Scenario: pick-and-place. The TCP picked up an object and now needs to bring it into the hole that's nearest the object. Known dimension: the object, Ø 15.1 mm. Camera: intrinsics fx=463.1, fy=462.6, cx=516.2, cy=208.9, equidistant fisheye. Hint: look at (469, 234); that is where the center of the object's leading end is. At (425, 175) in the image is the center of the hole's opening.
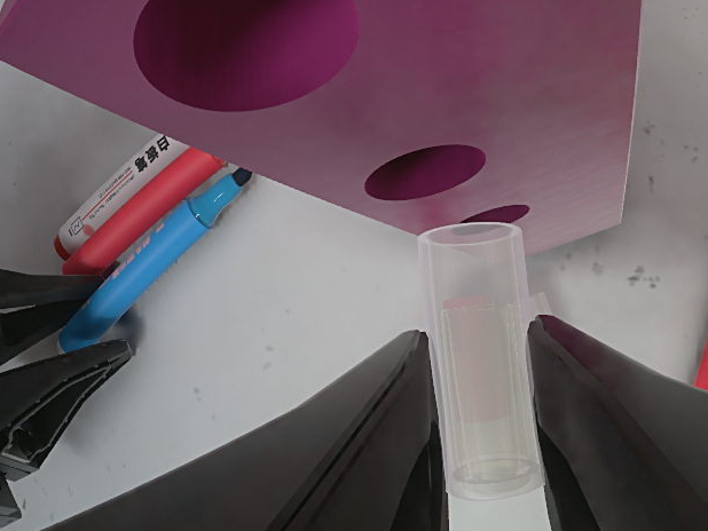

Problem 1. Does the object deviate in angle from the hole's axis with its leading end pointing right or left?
right

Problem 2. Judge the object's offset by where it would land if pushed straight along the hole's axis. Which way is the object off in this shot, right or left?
It's off to the right.

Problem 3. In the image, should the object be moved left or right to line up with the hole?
Left

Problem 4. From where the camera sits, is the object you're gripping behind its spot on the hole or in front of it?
Behind

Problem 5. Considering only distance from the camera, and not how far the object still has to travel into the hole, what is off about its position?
It is too far from the camera

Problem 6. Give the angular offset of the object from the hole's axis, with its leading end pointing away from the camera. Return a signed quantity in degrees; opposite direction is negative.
-0.9

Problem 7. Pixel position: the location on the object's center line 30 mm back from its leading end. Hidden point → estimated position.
(491, 442)

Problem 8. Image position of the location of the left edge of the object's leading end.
(417, 239)

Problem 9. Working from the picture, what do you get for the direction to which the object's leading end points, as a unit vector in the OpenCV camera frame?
[-0.11, -0.96, 0.26]

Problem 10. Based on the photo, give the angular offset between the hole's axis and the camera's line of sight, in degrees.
68.3 degrees

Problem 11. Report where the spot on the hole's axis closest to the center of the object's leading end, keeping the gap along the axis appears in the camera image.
(440, 227)
